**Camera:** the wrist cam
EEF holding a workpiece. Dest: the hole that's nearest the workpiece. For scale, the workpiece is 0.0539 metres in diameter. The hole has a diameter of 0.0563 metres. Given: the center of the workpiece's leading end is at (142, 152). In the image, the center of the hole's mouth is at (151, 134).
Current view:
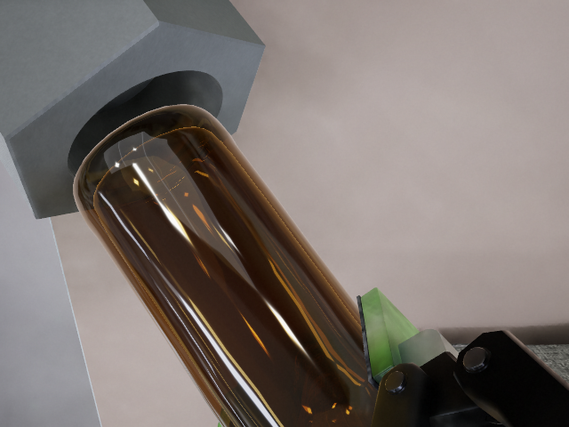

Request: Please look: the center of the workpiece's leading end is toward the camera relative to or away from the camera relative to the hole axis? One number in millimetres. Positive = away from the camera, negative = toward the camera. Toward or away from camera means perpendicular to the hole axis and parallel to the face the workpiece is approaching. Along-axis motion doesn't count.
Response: 2.4
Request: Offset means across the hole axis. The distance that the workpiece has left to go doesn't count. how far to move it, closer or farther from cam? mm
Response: closer, 2.4 mm
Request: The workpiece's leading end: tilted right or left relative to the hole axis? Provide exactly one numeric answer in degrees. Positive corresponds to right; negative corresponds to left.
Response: -1
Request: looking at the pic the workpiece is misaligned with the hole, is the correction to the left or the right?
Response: to the right
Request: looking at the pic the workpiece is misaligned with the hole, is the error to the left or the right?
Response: to the left
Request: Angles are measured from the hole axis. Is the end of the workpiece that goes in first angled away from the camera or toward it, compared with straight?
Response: toward
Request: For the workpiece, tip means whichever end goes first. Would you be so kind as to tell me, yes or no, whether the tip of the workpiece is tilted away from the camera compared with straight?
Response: No
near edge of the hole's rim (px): (123, 91)
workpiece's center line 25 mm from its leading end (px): (184, 211)
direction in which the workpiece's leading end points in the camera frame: [-0.59, -0.79, 0.16]
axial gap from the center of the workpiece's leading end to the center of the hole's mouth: 2.4 mm
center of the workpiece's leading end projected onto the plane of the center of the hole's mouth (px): (138, 146)
